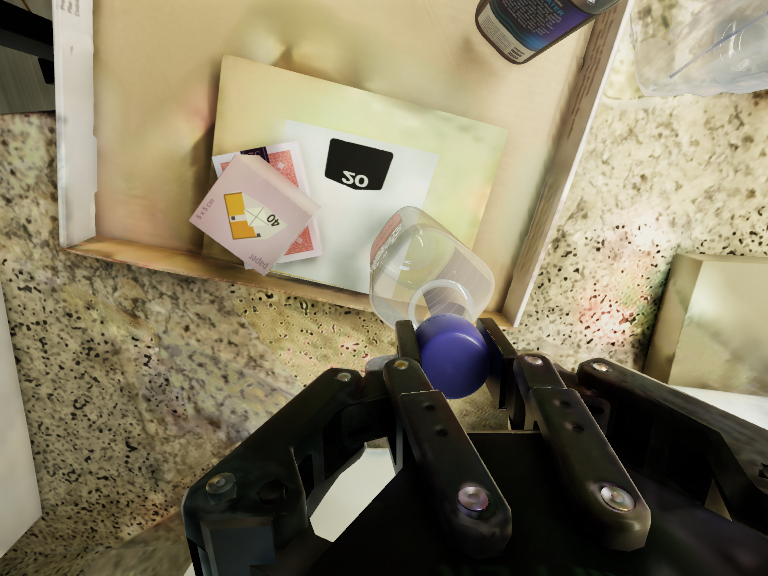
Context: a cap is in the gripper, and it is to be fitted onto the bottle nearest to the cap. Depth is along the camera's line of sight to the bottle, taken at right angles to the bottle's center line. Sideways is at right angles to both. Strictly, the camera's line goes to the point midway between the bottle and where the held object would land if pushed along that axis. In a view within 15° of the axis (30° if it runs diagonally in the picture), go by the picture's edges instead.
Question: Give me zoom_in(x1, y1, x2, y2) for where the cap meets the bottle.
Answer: zoom_in(380, 280, 510, 410)
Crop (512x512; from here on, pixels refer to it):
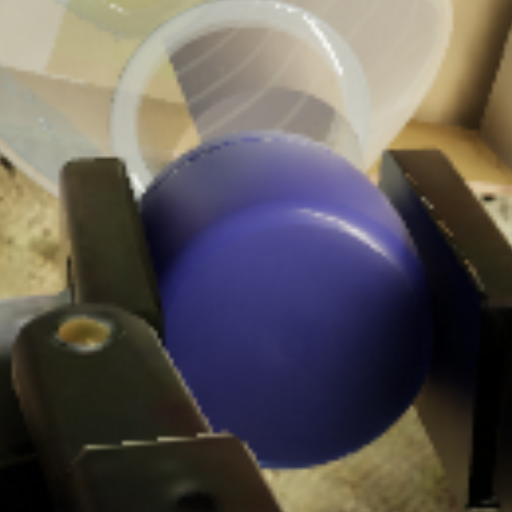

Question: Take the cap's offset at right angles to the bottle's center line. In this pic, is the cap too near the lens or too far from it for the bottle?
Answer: Too far

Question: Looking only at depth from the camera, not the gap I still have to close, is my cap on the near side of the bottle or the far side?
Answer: It's on the far side.

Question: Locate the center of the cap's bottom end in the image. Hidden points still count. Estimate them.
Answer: [253, 253]

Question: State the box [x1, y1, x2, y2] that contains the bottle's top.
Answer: [169, 89, 365, 270]

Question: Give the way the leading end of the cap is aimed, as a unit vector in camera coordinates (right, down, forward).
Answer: [-0.01, -0.27, 0.96]

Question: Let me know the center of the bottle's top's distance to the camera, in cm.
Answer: 18.0 cm

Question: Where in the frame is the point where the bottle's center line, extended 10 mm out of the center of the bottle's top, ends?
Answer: [284, 218]

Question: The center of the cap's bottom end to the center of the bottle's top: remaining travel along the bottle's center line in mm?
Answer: 11.2 mm

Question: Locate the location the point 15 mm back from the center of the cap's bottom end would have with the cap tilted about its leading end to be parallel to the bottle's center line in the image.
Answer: [280, 320]

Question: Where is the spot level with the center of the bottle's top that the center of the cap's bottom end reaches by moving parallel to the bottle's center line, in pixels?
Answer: [236, 209]

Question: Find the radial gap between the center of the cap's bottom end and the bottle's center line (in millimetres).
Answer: 4.9 mm
